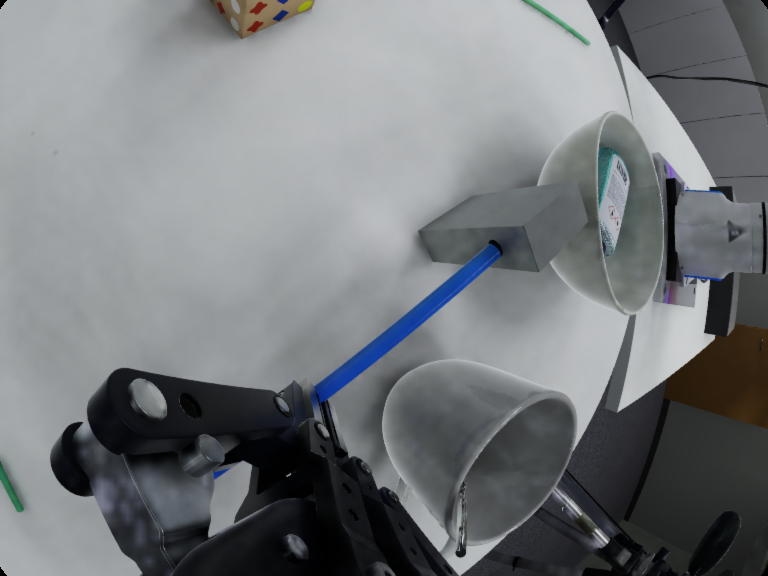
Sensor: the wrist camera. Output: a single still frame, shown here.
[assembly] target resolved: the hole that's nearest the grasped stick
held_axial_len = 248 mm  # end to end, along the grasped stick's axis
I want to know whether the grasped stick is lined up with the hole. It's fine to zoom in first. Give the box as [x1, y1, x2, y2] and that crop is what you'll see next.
[440, 210, 540, 310]
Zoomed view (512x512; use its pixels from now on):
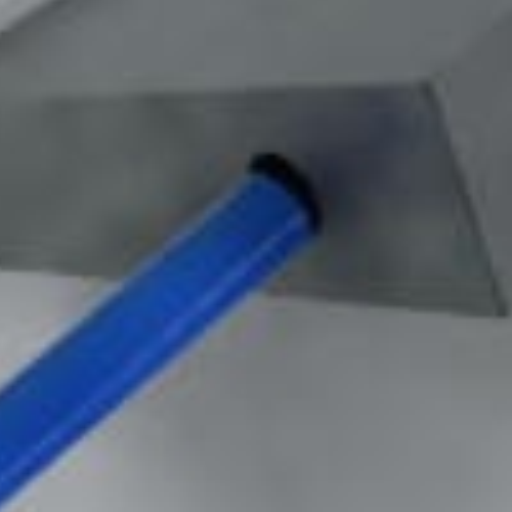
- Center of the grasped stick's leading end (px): [281, 207]
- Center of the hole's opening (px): [285, 197]
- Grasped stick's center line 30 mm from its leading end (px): [44, 406]
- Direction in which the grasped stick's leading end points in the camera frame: [0.78, -0.61, 0.13]
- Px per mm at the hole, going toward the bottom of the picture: 10.7
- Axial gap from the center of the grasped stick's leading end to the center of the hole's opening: 2 mm
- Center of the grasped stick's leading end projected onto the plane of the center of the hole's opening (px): [297, 194]
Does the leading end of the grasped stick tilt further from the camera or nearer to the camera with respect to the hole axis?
Nearer
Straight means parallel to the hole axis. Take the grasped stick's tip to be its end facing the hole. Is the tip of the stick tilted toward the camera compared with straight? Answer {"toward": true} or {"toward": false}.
{"toward": true}
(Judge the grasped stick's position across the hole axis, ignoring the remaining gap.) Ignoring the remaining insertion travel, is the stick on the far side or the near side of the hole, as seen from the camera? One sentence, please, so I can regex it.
It is on the near side.
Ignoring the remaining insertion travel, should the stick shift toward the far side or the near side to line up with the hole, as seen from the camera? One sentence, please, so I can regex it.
It should shift toward the far side.
